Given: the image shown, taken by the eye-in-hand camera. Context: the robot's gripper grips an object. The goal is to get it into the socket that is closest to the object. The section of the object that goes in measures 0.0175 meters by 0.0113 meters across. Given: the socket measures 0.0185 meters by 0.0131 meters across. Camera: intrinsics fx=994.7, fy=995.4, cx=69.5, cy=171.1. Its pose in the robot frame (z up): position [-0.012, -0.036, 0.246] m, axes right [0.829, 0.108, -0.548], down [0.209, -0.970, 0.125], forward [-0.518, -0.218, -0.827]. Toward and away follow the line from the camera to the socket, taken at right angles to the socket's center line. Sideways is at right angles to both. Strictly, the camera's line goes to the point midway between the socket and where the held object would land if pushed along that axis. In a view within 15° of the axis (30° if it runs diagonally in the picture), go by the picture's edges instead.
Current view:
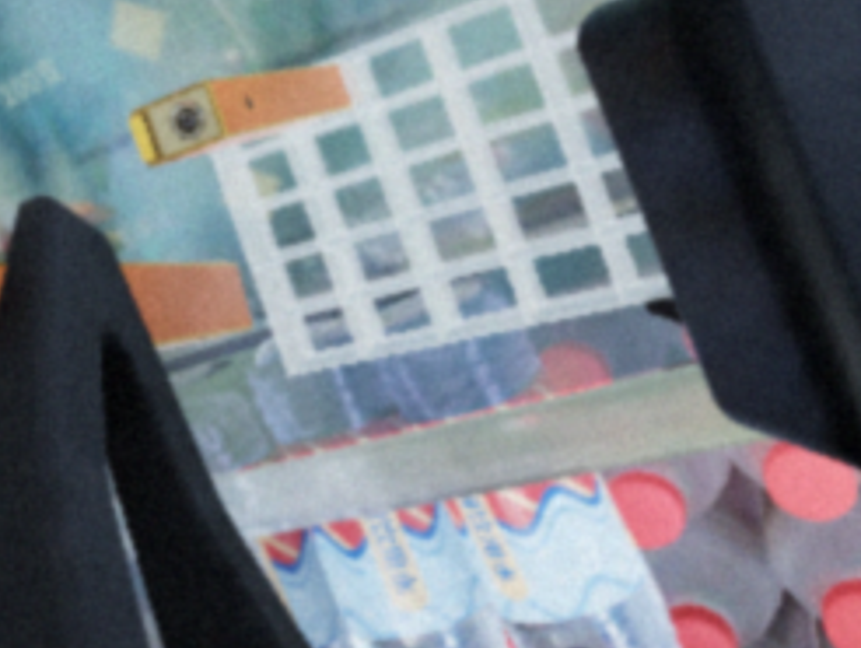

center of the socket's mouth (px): (349, 210)
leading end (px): (197, 307)
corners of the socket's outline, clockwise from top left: (304, 195), (377, 172), (396, 226), (322, 247)
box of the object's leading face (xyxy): [142, 261, 254, 351]
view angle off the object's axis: 21°
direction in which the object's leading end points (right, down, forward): [0.47, 0.08, 0.88]
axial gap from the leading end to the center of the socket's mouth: 83 mm
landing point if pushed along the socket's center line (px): (353, 223)
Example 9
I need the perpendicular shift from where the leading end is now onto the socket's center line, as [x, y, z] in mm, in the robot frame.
[-1.4, 2.7, 0.0]
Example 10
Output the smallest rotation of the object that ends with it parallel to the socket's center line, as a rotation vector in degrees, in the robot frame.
[13, -3, 0]
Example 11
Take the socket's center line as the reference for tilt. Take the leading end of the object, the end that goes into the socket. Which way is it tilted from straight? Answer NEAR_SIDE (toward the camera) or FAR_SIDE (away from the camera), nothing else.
FAR_SIDE
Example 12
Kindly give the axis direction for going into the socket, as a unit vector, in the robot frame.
[0.00, 0.00, -1.00]
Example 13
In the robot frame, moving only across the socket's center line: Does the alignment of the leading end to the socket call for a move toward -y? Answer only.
no
